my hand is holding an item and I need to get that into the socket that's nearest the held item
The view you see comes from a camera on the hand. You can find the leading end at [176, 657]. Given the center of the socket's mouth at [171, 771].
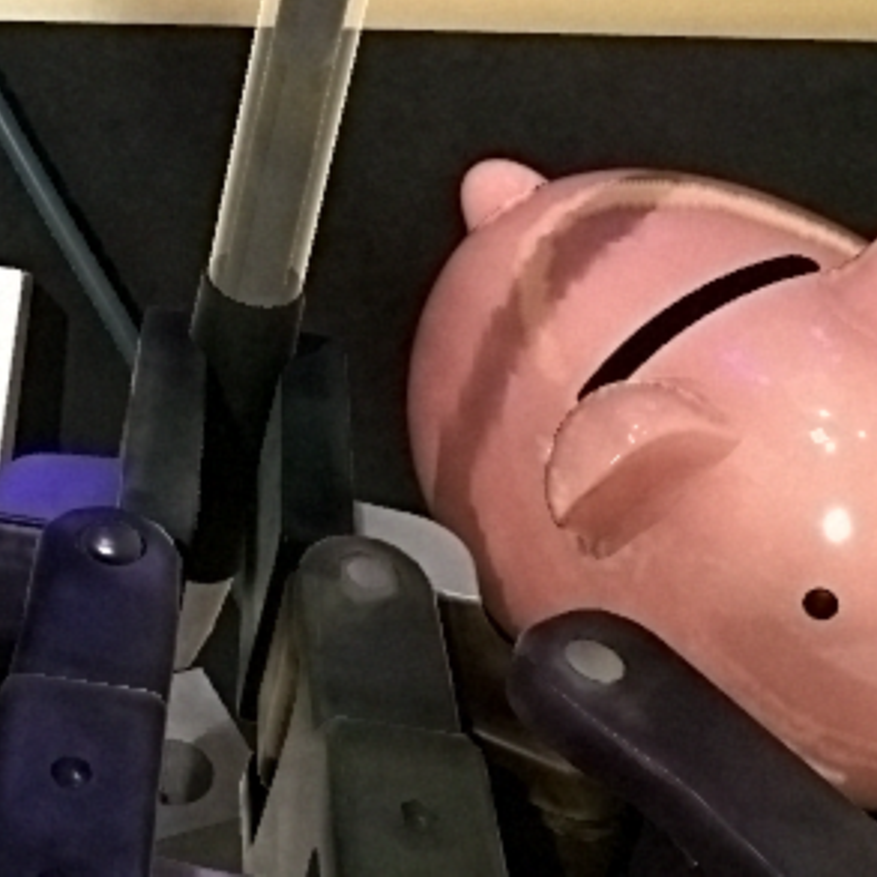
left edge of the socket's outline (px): [128, 765]
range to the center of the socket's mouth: 24.2 cm
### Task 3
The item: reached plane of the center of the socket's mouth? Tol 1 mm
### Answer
no
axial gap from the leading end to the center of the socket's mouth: 25.5 mm
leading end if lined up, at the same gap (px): [190, 609]
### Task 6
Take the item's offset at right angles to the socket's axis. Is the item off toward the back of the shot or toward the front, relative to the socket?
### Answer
Toward the front
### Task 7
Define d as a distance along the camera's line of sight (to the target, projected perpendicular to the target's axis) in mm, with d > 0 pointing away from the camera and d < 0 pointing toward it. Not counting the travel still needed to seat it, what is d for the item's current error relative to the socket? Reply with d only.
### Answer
-8.4
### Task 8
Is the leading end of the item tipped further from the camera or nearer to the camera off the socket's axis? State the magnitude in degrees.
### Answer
6° further
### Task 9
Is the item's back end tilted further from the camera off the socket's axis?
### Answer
no
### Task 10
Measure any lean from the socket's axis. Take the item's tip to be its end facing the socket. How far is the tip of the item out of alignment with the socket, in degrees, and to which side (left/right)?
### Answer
4 degrees, left
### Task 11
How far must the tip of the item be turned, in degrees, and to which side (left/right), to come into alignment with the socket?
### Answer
4 degrees, right
